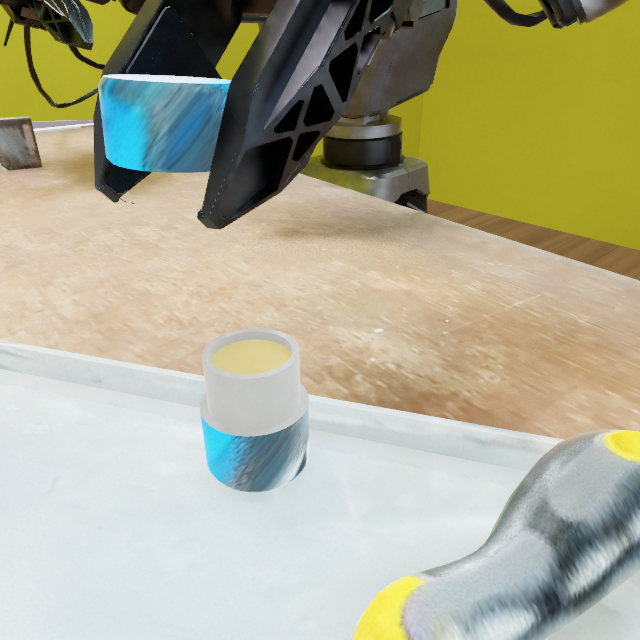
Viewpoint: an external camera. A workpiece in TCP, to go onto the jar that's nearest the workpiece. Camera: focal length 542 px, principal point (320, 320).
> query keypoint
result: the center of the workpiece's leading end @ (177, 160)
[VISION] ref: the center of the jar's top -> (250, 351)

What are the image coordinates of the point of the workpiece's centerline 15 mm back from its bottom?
(173, 95)

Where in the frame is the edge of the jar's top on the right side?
(299, 346)

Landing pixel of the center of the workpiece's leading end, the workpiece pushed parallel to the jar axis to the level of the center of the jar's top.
(199, 335)

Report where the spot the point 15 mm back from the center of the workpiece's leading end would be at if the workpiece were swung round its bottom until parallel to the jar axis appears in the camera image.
(169, 95)

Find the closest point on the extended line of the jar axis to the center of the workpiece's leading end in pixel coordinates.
(236, 167)

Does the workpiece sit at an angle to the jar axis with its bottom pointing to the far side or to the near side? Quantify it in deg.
near side, 1.3°

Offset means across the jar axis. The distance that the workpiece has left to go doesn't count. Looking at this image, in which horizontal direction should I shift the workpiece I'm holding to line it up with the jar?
To the right.

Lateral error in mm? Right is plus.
-13.9 mm

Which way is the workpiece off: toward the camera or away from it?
Away from the camera, 12.3 mm.

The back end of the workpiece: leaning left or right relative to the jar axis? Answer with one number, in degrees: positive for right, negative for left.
3.7

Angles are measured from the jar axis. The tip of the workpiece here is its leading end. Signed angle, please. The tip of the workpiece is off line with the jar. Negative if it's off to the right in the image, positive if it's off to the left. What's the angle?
3.7°
